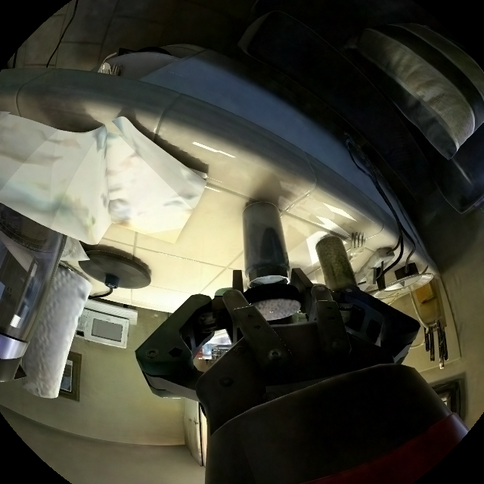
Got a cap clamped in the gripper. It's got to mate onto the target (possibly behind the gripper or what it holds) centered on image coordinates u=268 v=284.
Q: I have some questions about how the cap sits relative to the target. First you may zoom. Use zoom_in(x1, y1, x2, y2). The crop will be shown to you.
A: zoom_in(190, 220, 320, 350)
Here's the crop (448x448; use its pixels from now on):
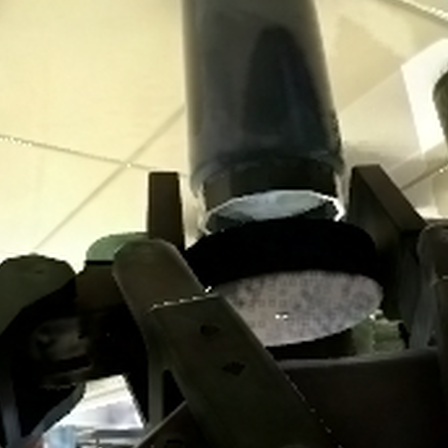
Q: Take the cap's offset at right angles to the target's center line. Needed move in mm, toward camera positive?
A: -24.3 mm
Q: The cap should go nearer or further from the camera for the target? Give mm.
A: Further, 24.3 mm.
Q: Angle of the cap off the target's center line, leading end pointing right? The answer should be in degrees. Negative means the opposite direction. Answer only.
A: 0
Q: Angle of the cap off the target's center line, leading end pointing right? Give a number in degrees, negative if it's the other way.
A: 0
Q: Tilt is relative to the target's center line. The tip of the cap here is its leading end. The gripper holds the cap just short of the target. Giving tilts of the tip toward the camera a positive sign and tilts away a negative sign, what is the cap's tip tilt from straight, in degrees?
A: -6°
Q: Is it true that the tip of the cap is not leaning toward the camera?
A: Yes
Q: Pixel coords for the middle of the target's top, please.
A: (272, 220)
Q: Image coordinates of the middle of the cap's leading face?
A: (276, 263)
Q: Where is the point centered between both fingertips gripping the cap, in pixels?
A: (263, 206)
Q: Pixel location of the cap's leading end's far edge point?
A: (279, 299)
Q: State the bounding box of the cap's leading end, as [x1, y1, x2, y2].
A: [175, 215, 375, 300]
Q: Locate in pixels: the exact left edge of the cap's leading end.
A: (176, 274)
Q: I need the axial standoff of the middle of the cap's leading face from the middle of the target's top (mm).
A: 19.7
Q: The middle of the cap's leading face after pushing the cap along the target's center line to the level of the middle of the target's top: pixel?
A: (267, 182)
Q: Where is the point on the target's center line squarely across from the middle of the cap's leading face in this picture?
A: (279, 292)
